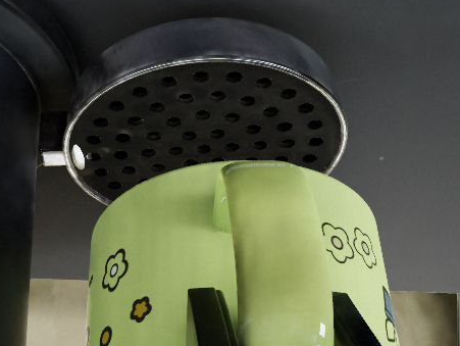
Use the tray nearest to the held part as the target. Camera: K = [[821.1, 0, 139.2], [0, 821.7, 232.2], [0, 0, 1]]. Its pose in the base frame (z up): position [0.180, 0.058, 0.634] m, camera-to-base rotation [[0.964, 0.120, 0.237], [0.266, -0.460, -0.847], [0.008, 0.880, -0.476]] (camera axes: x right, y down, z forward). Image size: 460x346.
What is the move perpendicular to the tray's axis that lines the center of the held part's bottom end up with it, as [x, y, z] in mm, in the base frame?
[-9.5, -4.4, 0.0]
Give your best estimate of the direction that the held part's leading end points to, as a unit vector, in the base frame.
[0.04, -0.06, -1.00]
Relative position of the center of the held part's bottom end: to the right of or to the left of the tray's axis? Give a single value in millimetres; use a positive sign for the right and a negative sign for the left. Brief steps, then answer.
Leading end at (231, 243), tray at (192, 153)
Gap along the axis ≈ 33.3 mm
Pushed straight on, it lands at (225, 150)
Its miss has a component of 33.0 px to the right
Scale that way ≈ 3.16 px/mm
Offset = 33.0 / 3.16 = 10.4 mm
=> 10.4
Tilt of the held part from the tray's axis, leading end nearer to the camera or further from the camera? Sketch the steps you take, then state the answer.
Leading end at (231, 243)
20 mm back along its center line: (235, 303)
If it were straight, that would be at (235, 305)
The difference has a component of 2.0 px nearer to the camera
At about 1.39 px/mm, that's 2.0 / 1.39 = 1.4 mm
Its back end leans asin(1.4 / 20) = 4° that way, so its leading end points further from the camera
=> further
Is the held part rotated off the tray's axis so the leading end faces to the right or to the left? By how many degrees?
right, 1°
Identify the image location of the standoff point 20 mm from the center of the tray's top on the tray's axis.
(194, 208)
